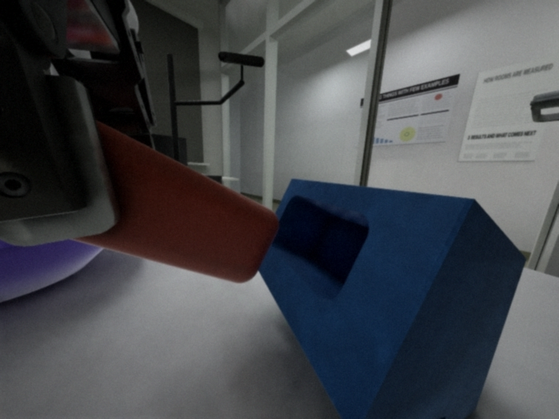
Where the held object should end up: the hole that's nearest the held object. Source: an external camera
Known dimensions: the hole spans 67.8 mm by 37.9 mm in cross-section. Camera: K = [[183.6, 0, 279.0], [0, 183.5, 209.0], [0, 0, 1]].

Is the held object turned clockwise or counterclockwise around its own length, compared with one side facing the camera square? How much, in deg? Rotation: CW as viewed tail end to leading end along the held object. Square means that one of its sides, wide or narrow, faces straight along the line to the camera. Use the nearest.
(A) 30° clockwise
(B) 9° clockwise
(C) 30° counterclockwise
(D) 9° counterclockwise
B
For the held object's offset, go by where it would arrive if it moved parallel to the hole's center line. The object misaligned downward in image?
Yes
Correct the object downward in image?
No
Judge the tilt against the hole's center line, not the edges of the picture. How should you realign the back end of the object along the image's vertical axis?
Tilt it down
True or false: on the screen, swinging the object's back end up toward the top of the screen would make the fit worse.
True
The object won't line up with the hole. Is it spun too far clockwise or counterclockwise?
It's spun 2° too far counterclockwise.
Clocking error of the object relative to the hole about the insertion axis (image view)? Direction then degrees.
CCW 2 deg
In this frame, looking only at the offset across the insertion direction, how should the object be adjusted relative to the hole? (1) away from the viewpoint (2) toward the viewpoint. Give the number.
2
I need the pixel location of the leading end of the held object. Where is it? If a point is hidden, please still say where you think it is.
(251, 234)
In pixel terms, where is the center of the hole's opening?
(305, 234)
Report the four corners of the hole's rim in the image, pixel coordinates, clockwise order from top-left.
(292, 193), (376, 217), (330, 311), (268, 242)
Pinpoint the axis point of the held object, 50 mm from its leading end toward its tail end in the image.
(156, 195)
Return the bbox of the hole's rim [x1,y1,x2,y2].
[268, 193, 376, 311]
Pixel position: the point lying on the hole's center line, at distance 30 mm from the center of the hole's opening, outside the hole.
(256, 212)
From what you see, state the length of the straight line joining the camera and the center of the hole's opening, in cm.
9.9 cm
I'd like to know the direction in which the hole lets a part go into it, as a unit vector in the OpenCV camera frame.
[0.82, 0.38, 0.44]
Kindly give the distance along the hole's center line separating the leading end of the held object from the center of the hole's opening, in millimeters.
20 mm
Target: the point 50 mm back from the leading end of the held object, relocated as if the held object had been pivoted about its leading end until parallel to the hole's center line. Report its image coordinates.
(154, 199)
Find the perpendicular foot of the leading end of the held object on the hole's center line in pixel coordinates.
(274, 220)
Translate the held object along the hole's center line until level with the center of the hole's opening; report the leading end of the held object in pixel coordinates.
(279, 244)
